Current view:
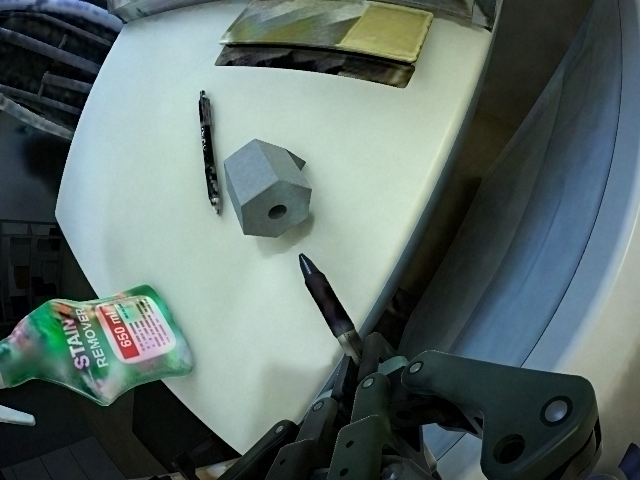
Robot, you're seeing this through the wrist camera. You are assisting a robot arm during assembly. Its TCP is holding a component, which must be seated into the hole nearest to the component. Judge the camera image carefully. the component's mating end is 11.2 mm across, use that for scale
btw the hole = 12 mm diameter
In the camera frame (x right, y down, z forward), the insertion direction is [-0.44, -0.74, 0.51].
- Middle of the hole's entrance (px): x=277, y=212
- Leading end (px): x=300, y=254
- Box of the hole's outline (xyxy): [268, 204, 286, 219]
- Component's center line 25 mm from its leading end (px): x=322, y=293
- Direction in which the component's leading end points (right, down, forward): [-0.46, -0.76, 0.45]

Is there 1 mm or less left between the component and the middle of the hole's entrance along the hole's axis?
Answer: No
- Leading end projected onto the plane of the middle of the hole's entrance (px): x=279, y=213

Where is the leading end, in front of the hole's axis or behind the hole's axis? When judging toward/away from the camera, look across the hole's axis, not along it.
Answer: Behind

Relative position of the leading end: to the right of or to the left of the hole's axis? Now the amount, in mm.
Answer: Right, 0.5 mm

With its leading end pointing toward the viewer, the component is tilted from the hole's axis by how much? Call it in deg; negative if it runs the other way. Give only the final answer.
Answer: 3.8
